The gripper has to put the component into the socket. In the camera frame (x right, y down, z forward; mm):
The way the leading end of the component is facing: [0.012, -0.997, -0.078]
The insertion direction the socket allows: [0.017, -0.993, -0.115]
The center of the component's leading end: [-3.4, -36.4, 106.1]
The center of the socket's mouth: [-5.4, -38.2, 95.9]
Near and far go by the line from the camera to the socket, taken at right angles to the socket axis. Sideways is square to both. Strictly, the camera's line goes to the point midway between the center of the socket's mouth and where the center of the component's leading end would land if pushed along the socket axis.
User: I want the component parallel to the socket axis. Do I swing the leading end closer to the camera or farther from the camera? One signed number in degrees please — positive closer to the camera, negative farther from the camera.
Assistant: 2
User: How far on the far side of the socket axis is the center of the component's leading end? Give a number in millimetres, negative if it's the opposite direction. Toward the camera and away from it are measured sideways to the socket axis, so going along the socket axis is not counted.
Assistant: 9.7
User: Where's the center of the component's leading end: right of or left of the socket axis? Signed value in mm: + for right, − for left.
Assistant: 2.5
